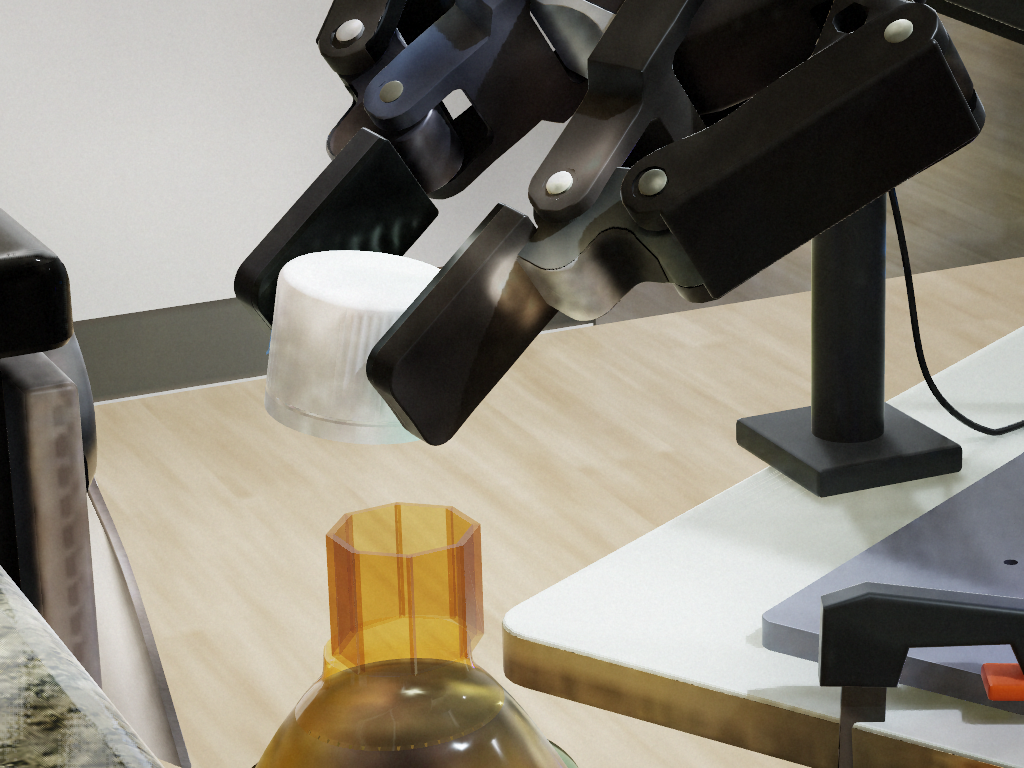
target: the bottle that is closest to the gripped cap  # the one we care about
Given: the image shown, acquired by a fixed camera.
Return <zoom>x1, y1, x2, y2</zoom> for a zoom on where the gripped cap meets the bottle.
<zoom>90, 190, 580, 680</zoom>
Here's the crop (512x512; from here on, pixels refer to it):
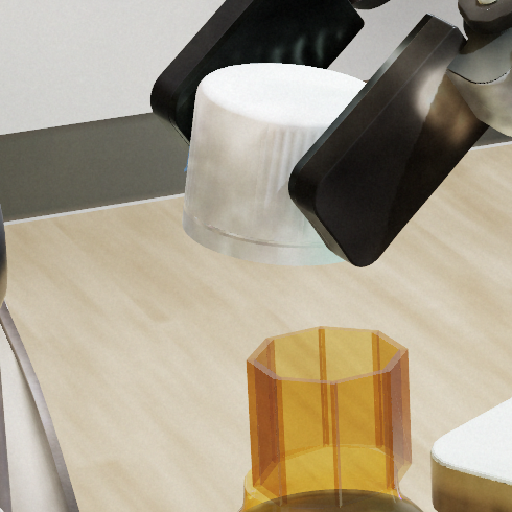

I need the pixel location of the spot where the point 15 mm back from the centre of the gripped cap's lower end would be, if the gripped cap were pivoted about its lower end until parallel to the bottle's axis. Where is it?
(273, 144)

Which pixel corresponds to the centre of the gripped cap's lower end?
(278, 231)

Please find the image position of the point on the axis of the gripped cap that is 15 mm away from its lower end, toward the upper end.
(286, 145)

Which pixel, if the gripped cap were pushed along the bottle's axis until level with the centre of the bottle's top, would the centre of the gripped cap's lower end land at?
(283, 352)

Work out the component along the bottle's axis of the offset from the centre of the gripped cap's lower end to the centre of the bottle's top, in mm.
21 mm

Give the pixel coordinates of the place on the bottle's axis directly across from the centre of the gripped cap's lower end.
(321, 232)

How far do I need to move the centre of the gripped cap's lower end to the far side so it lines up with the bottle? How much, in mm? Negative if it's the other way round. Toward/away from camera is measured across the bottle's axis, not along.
-2

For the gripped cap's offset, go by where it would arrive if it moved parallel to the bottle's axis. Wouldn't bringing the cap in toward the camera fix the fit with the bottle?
Yes

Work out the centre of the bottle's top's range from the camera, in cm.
53.7 cm

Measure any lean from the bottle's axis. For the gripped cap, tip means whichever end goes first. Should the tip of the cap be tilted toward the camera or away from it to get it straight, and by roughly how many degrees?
Toward the camera, 2°

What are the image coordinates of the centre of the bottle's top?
(327, 354)

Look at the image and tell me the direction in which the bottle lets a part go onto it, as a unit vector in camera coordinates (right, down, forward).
[0.03, 0.95, 0.32]

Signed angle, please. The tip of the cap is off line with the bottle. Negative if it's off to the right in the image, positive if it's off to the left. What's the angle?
8°

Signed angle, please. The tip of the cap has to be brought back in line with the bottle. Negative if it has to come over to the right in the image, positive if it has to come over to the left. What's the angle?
-8°
